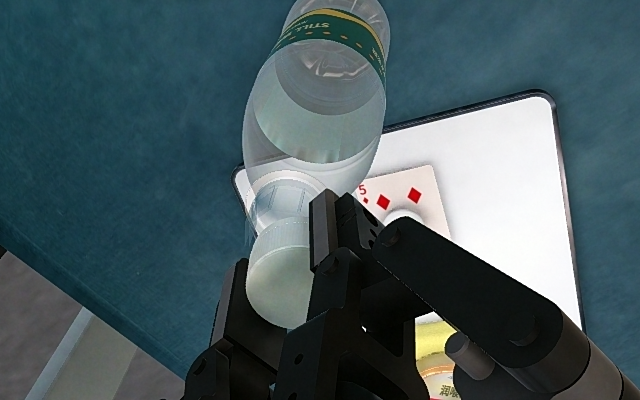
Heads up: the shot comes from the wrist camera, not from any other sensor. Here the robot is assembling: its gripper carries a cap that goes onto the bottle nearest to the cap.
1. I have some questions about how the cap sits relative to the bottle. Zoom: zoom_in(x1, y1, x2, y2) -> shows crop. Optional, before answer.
zoom_in(210, 140, 430, 360)
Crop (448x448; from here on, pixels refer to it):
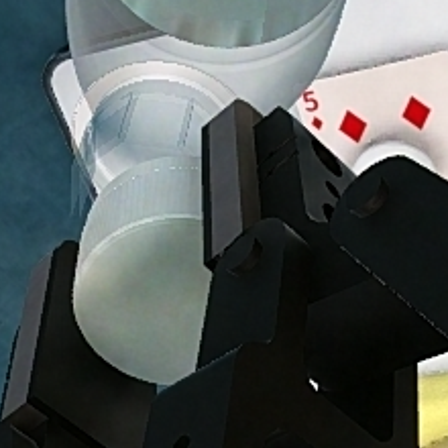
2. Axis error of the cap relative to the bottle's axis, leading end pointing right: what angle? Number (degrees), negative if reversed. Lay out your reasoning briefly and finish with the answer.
Leading end at (184, 238)
10 mm back along its center line: (183, 278)
If it were straight, that would be at (175, 280)
The difference has a component of 6.7 px right
At about 6.81 px/mm, that's 6.7 / 6.81 = 1.0 mm
Its rear end leans asin(1.0 / 10) = 6° that way, so its leading end points left
Answer: -6
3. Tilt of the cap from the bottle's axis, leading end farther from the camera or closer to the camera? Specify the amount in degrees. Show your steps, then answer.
Leading end at (184, 238)
10 mm back along its center line: (183, 278)
If it were straight, that would be at (175, 280)
The difference has a component of 2.8 px closer to the camera
At about 5.25 px/mm, that's 2.8 / 5.25 = 0.5 mm
Its rear end leans asin(0.5 / 10) = 3° that way, so its leading end points farther from the camera
Answer: Farther, 3 degrees
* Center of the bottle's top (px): (147, 203)
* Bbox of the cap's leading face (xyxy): [85, 154, 283, 315]
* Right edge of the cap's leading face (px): (281, 255)
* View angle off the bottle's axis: 37 degrees
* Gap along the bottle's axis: 4.3 mm
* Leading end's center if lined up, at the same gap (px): (142, 219)
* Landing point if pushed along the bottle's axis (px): (188, 221)
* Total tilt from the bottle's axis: 6 degrees
